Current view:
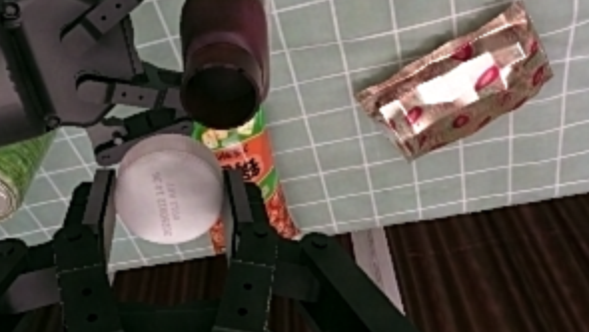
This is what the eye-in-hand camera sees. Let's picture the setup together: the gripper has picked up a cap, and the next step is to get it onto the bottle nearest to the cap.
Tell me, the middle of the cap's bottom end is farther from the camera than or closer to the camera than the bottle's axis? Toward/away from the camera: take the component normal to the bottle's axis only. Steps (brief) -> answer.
Leading end at (170, 179), bottle at (220, 98)
Gap along the axis ≈ 33.6 mm
Pushed straight on, it lands at (181, 128)
Its miss has a component of 36.8 px farther from the camera
Scale that way ≈ 1.85 px/mm
Offset = 36.8 / 1.85 = 19.9 mm
Final answer: Farther

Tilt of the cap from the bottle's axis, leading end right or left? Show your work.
Leading end at (170, 179)
10 mm back along its center line: (170, 193)
If it were straight, that would be at (167, 197)
The difference has a component of 2.8 px right
At about 2.64 px/mm, that's 2.8 / 2.64 = 1.1 mm
Its tail end leans asin(1.1 / 10) = 6° that way, so its leading end points left
Final answer: Left

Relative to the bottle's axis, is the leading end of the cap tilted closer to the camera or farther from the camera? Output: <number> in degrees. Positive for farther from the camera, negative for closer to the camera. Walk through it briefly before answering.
If it were straight, the cap would be seen about 44° from end-on
It's seen about 32° from end-on
Its tail end leans 44 - 32 = 12° closer to the camera, so its leading end points farther from the camera
Final answer: 12

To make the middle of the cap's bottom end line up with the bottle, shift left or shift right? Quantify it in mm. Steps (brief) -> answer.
Leading end at (170, 179), bottle at (220, 98)
Gap along the axis ≈ 33.6 mm
Pushed straight on, it lands at (181, 128)
Its miss has a component of 33.0 px left
Scale that way ≈ 2.3 px/mm
Offset = 33.0 / 2.3 = 14.3 mm
Final answer: Right, 14.3 mm
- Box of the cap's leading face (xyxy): [117, 133, 222, 222]
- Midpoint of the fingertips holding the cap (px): (169, 195)
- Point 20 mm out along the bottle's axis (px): (216, 126)
